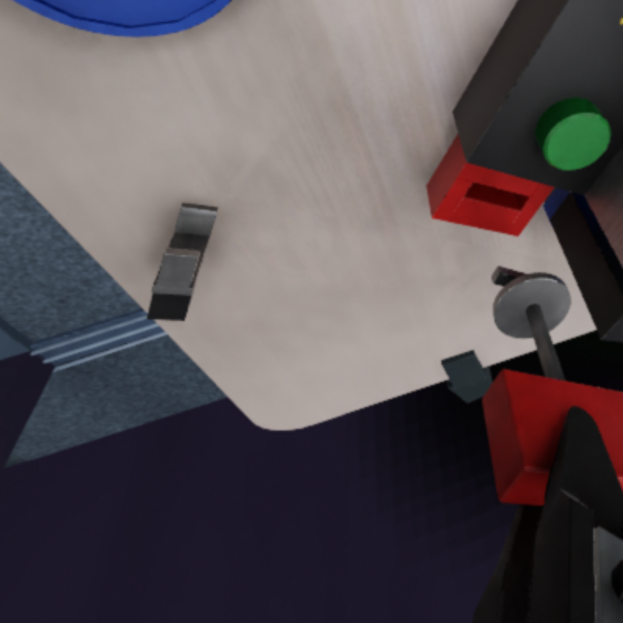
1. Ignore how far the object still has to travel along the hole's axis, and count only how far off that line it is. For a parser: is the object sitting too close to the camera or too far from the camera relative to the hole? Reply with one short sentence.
It is too far from the camera.
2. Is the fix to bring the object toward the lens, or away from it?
Toward the lens, 6.1 mm.
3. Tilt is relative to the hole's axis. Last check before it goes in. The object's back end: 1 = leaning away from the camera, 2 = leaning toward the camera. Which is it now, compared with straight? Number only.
2
